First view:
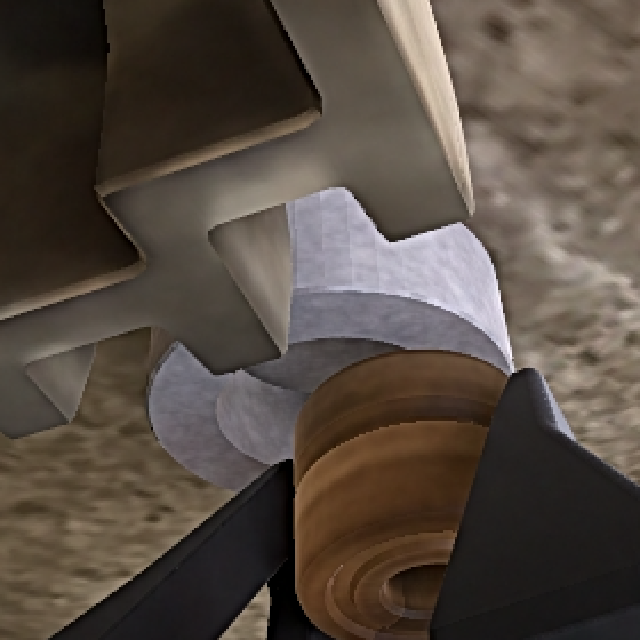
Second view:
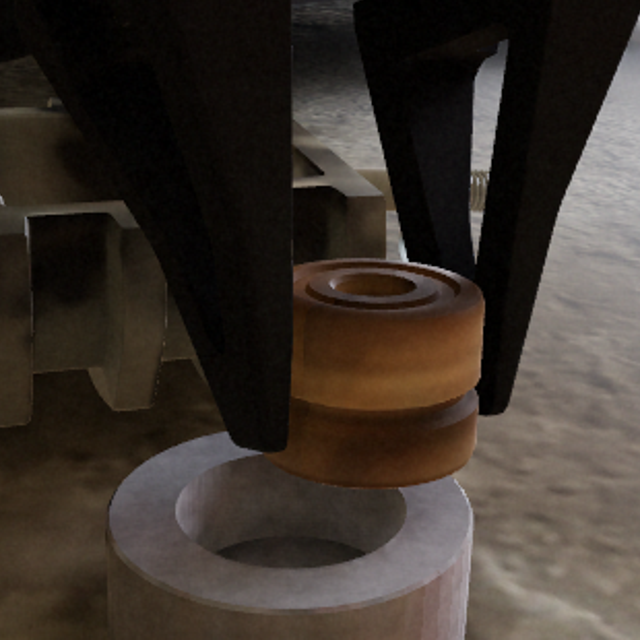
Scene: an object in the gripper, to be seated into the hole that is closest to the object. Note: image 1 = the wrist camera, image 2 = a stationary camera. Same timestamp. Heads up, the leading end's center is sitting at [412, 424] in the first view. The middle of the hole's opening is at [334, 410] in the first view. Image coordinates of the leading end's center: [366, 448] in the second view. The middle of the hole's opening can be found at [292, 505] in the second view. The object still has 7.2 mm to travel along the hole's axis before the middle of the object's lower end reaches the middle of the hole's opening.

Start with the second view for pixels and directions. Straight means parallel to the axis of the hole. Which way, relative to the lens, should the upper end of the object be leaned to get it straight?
Toward the lens

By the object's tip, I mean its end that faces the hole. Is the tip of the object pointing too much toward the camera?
Yes

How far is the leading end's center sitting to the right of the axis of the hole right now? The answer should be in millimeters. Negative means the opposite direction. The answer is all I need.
11.0

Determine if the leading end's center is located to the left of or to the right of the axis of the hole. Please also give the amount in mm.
11.0 mm right

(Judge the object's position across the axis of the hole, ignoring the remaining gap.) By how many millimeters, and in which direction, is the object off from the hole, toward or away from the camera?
5.5 mm away from the camera
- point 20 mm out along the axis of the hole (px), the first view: [341, 531]
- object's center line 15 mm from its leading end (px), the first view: [422, 514]
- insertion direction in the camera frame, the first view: [-0.09, -0.72, 0.68]
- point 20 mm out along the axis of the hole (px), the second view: [295, 385]
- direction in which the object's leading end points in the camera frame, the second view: [-0.05, 0.97, 0.26]
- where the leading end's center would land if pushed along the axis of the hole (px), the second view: [364, 489]
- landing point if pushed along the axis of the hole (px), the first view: [407, 382]

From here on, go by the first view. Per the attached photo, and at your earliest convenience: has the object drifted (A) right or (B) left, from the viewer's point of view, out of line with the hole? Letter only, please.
A

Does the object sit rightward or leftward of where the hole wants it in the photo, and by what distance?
Rightward, 11.1 mm
